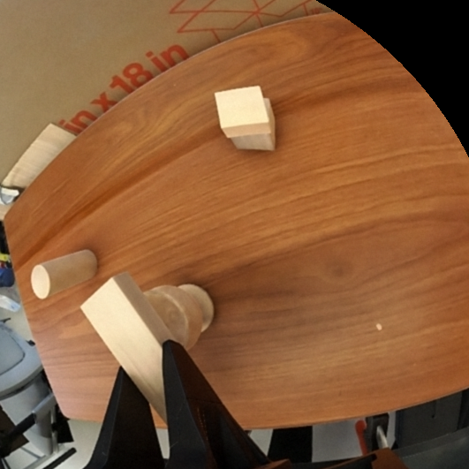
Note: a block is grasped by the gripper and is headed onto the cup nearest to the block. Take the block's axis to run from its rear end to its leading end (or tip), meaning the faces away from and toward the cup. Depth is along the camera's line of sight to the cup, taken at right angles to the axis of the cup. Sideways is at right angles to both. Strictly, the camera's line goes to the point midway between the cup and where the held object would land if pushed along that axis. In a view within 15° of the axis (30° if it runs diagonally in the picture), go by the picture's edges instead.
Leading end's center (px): (157, 352)
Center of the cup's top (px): (154, 327)
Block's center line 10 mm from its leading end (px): (149, 361)
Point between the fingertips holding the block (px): (148, 356)
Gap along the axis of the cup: 18.6 mm
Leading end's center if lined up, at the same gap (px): (137, 336)
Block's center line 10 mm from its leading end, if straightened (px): (148, 359)
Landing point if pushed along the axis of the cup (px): (173, 342)

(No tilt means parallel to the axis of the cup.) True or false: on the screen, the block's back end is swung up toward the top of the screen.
False

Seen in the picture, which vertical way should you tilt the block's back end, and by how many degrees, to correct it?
Up, 9°

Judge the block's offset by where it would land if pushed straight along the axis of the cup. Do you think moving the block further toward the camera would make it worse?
Yes

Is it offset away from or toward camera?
Toward
